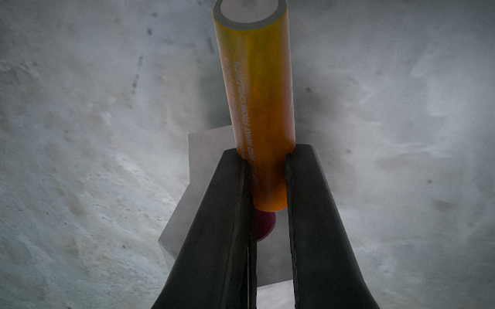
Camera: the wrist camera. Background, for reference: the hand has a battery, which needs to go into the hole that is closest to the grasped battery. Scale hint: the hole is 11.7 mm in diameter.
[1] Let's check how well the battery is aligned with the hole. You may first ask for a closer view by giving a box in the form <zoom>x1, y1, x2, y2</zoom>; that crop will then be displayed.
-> <zoom>160, 29, 440, 309</zoom>
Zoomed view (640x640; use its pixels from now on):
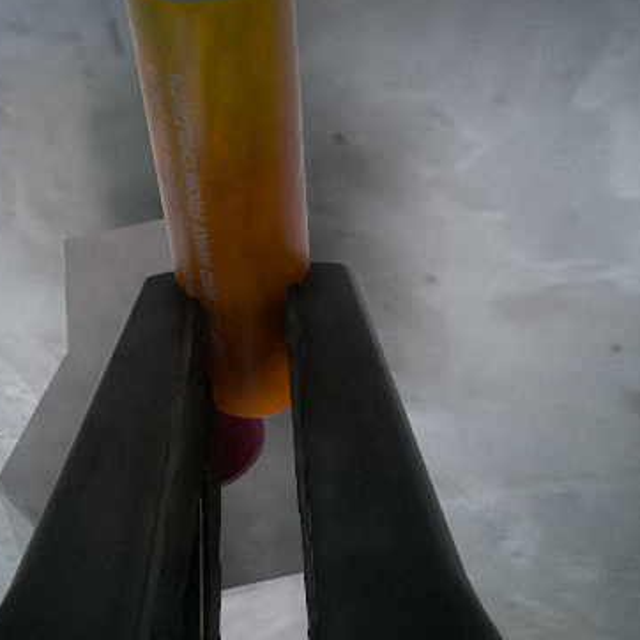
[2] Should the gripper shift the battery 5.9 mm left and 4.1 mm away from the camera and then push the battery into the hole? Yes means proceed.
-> No. Tilt the battery's rear end 4.6° away from the camera, pivoting on its leading end. Then make that move, and slide it straight in.
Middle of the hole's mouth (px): [197, 436]
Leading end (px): [255, 378]
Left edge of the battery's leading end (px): [197, 387]
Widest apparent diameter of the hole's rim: 125 px
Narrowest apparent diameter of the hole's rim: 98 px
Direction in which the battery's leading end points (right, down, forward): [0.10, 0.63, 0.77]
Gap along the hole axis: 12.0 mm
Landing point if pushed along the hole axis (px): [266, 461]
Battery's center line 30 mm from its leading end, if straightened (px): [219, 97]
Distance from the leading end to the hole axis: 7.2 mm
